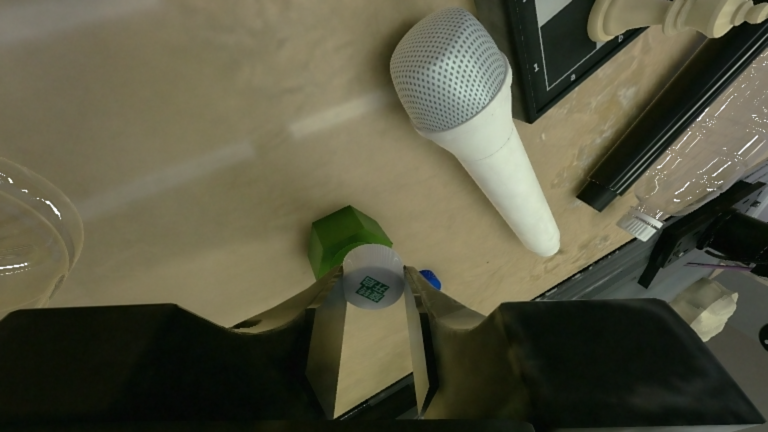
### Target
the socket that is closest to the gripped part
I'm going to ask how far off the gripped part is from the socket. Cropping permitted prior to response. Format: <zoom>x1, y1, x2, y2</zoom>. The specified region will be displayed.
<zoom>290, 170, 460, 340</zoom>
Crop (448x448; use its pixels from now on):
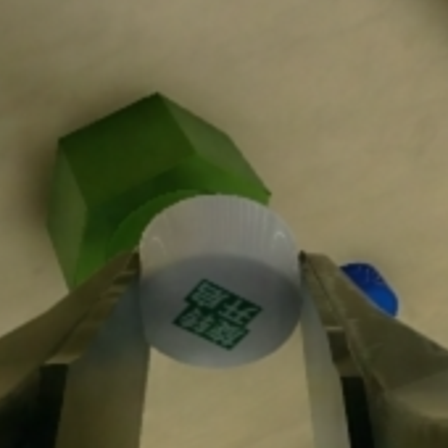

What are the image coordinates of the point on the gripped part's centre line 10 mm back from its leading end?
(217, 293)

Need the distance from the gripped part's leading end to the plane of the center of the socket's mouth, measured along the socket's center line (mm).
21

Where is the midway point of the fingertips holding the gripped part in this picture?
(217, 244)

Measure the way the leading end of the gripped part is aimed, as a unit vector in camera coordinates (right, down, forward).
[-0.02, -0.55, 0.84]

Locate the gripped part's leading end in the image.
(217, 255)

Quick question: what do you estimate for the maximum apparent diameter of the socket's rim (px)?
144

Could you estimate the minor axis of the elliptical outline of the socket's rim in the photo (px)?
98

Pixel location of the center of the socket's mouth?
(174, 246)

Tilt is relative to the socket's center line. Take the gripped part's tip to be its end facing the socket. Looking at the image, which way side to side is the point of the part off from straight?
Right

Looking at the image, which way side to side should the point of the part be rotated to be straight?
Left

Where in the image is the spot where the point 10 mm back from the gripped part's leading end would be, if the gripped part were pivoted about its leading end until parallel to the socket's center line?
(239, 291)

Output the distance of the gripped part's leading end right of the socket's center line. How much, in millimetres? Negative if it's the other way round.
7

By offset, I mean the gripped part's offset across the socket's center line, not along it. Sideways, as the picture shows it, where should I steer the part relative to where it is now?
Further left

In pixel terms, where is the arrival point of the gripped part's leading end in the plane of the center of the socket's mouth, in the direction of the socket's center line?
(180, 189)

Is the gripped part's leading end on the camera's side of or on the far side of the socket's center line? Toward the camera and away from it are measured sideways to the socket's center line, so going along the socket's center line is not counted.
Camera's side

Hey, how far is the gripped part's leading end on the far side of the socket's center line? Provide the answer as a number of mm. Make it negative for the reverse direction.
-14

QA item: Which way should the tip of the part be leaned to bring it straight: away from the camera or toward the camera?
The tip should be leaned 9° toward the camera.

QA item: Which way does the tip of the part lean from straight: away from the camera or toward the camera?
The tip leans 9° away from the camera.
